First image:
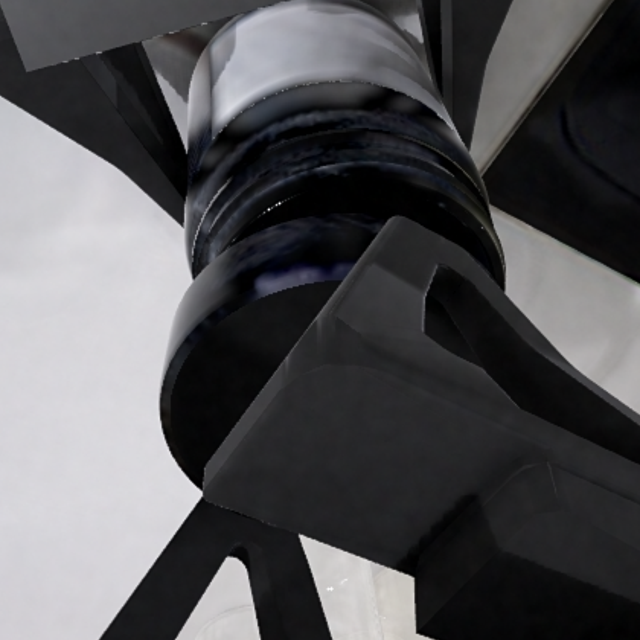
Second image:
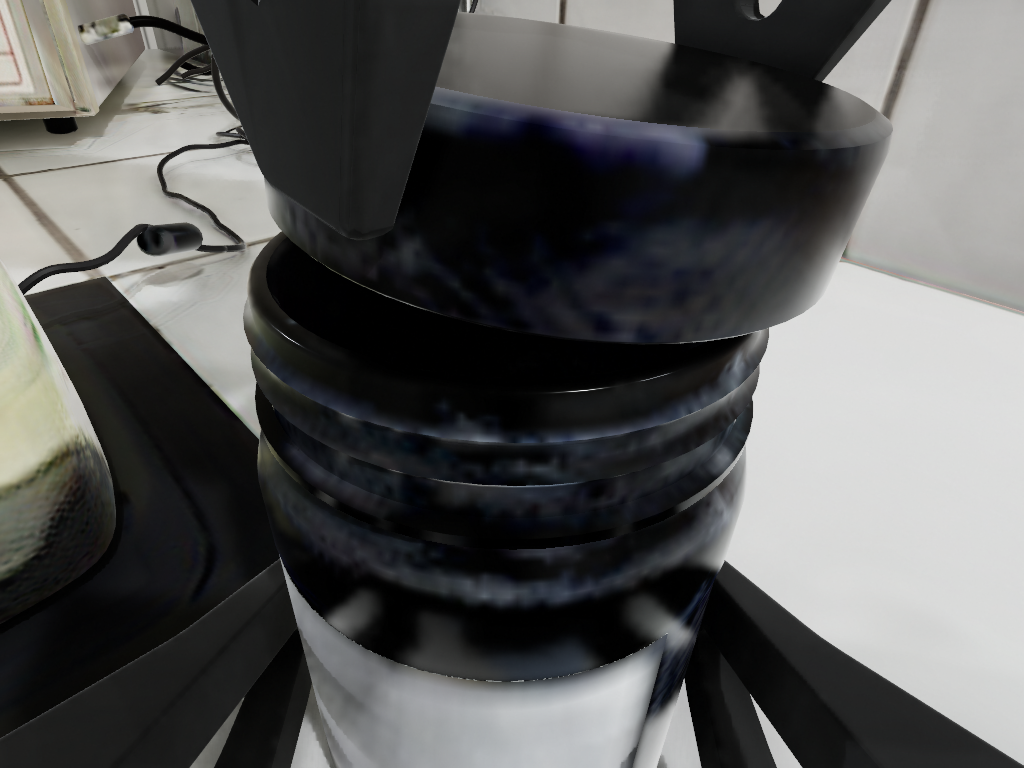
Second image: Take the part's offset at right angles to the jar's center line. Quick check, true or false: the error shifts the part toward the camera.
False
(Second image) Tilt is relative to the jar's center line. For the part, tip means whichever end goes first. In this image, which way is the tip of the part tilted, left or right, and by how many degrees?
Left, 5.6 degrees
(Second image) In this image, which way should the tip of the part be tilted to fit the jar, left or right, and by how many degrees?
Right, 5.6 degrees
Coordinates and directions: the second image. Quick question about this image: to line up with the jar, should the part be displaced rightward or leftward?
It should be displaced leftward.
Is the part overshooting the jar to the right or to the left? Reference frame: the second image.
right
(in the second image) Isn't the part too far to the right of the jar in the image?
Yes
